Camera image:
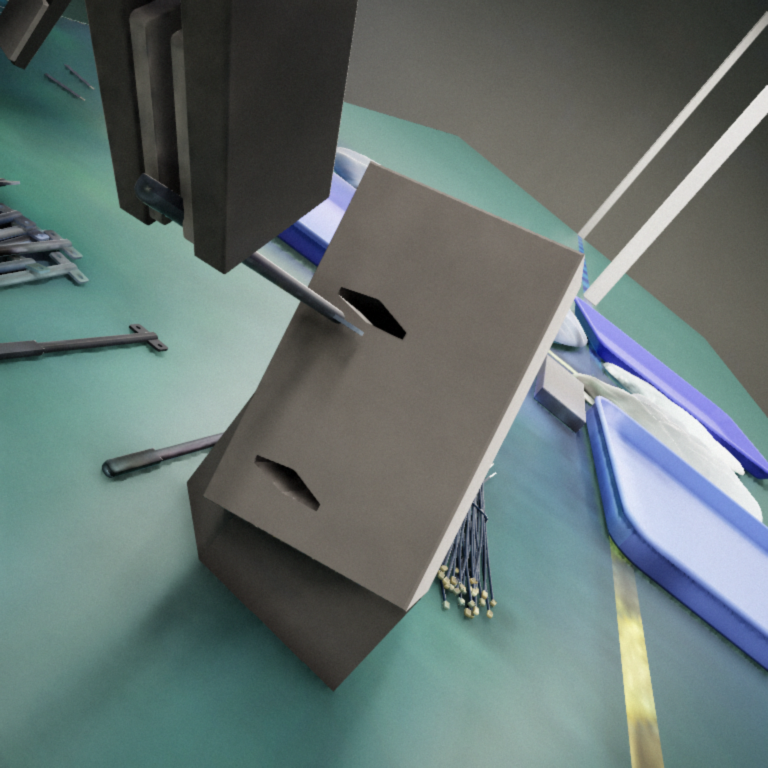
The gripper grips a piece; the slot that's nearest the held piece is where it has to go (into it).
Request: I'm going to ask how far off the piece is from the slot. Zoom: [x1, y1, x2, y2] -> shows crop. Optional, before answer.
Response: [210, 200, 460, 450]
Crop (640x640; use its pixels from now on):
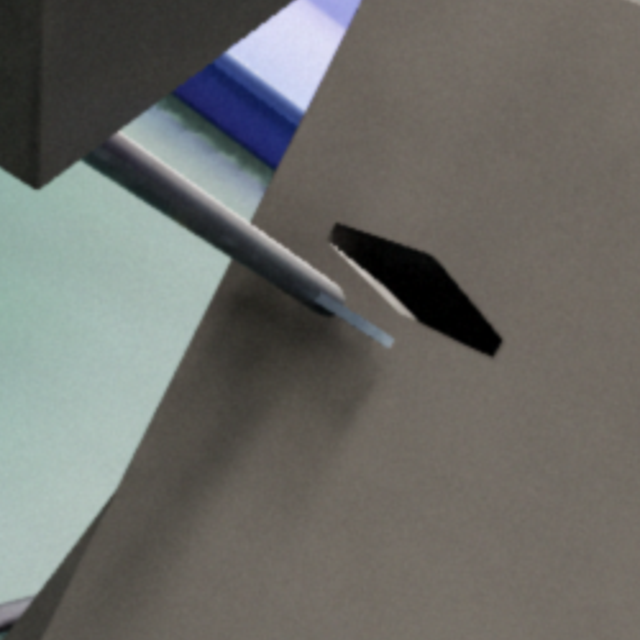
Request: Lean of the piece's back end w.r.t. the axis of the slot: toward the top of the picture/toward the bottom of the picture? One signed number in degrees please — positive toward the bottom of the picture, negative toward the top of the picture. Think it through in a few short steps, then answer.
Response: Leading end at (324, 298)
50 mm back along its center line: (128, 165)
If it were straight, that would be at (163, 184)
The difference has a component of 21.9 px toward the top of the picture
At about 12.52 px/mm, that's 21.9 / 12.52 = 1.7 mm
Its back end leans asin(1.7 / 50) = 2° that way, so its leading end points toward the bottom of the picture
Answer: -2
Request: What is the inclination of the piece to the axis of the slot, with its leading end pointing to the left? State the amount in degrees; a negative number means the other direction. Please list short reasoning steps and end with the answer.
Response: Leading end at (324, 298)
50 mm back along its center line: (128, 165)
If it were straight, that would be at (163, 184)
The difference has a component of 35.7 px to the left
At about 12.17 px/mm, that's 35.7 / 12.17 = 2.9 mm
Its back end leans asin(2.9 / 50) = 3° that way, so its leading end points to the right
Answer: -3
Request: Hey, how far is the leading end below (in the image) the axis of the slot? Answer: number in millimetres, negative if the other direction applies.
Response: 1.5
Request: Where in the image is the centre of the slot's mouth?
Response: (416, 284)
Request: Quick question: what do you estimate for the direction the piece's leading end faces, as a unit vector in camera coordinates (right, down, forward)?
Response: [0.26, 0.13, 0.96]
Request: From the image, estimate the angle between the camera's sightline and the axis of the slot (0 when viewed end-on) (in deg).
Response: 16
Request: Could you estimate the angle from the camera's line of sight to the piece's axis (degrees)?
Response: 22
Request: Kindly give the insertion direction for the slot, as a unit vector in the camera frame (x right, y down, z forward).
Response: [0.20, 0.10, 0.98]
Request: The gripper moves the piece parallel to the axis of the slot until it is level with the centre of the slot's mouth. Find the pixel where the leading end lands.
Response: (330, 302)
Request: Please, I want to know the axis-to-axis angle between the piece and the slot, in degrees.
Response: 4
